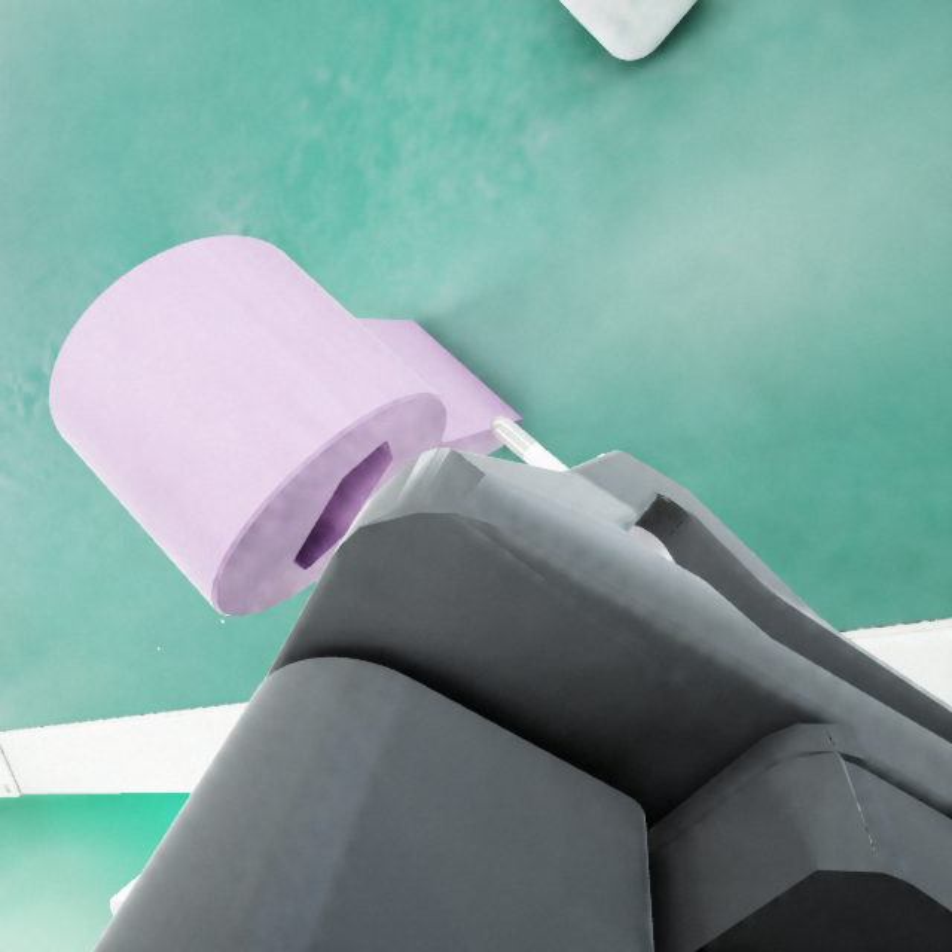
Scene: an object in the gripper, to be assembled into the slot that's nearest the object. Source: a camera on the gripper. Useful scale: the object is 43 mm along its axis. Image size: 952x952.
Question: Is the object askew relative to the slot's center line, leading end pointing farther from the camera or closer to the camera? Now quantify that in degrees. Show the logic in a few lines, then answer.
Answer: If it were straight, the object would be seen about 76° from end-on
It's seen about 69° from end-on
Its rear end leans 76 - 69 = 7° closer to the camera, so its leading end points farther from the camera
Final answer: 7° farther
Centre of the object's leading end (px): (467, 458)
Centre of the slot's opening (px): (343, 509)
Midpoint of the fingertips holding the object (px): (583, 553)
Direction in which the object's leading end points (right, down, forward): [-0.69, -0.65, 0.32]
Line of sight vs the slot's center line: 72°
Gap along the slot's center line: 10.9 mm
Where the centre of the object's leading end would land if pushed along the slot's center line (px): (426, 419)
